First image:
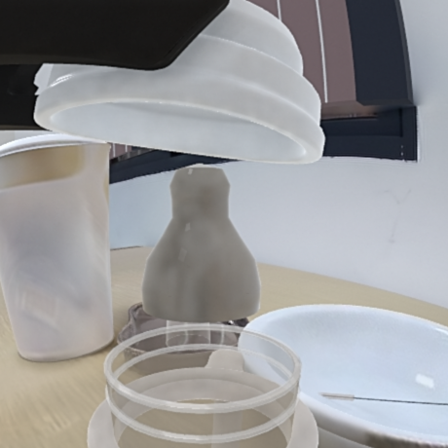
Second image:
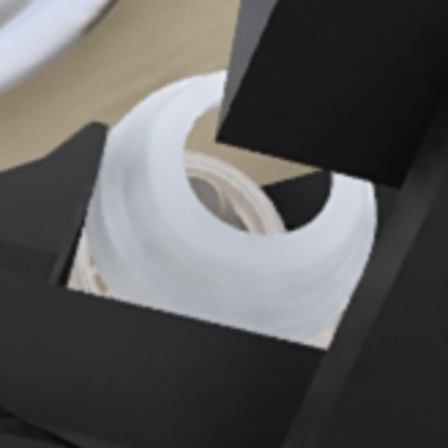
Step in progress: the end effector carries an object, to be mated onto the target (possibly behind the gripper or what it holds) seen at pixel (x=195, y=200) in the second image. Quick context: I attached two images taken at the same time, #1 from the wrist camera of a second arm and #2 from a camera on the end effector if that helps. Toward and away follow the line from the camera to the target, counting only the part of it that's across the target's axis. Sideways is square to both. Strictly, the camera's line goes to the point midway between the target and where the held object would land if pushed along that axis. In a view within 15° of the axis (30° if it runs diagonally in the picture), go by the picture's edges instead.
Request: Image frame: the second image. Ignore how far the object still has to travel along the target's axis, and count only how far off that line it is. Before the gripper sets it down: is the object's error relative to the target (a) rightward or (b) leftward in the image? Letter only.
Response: a
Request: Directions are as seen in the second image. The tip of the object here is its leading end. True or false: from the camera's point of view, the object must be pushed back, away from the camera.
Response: True
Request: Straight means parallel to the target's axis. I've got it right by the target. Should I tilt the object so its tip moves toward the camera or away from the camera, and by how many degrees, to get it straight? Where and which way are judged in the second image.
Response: Tip away from the camera, 9.9°
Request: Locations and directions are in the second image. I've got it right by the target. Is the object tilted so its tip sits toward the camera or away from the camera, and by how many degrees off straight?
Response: Tip toward the camera, 9.9°
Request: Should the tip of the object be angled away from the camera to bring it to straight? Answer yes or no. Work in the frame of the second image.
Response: yes
